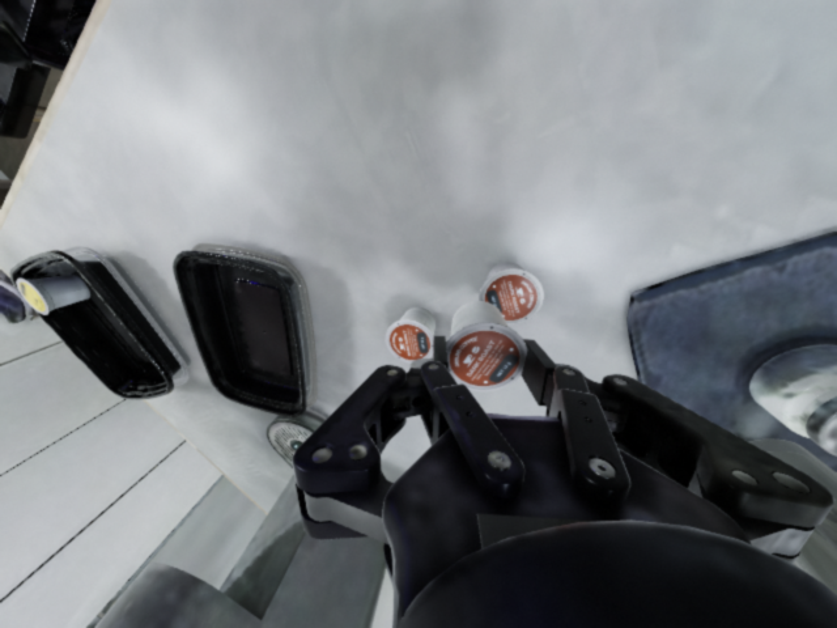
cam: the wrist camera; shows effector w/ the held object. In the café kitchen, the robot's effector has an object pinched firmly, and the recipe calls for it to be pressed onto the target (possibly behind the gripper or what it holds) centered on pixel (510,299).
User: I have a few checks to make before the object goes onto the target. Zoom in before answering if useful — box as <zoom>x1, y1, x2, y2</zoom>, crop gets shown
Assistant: <zoom>340, 200, 560, 420</zoom>
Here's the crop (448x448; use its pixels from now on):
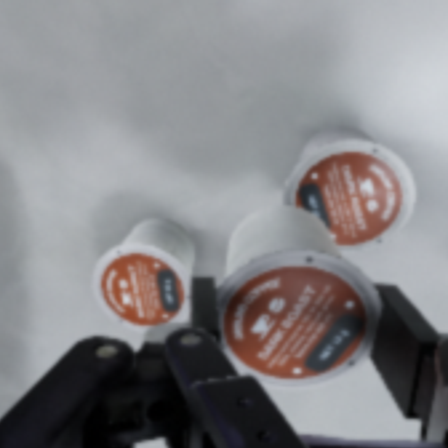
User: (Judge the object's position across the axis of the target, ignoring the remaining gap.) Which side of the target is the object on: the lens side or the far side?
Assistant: the far side
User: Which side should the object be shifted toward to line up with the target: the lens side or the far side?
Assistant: the lens side
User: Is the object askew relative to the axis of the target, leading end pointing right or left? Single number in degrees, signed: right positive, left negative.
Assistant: -6
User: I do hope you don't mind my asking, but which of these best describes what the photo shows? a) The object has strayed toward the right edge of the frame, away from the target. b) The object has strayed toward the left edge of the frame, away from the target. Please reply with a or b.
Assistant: b
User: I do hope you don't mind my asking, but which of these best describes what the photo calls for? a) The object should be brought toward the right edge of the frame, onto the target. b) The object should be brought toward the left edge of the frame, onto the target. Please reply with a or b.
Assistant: a
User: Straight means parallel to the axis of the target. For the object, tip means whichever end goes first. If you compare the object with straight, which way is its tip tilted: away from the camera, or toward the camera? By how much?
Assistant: Toward the camera, 2 degrees
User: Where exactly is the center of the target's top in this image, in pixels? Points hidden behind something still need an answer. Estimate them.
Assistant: (347, 201)
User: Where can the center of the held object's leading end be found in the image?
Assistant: (279, 250)
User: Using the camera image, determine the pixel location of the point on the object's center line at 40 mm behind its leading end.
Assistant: (291, 315)
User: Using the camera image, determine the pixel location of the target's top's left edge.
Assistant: (291, 206)
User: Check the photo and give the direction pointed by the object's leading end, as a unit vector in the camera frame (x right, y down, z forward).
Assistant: [0.10, -0.46, 0.88]
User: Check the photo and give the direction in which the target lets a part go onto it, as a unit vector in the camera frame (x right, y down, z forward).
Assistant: [0.22, -0.44, 0.87]
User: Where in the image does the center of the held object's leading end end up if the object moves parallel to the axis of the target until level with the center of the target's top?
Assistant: (281, 213)
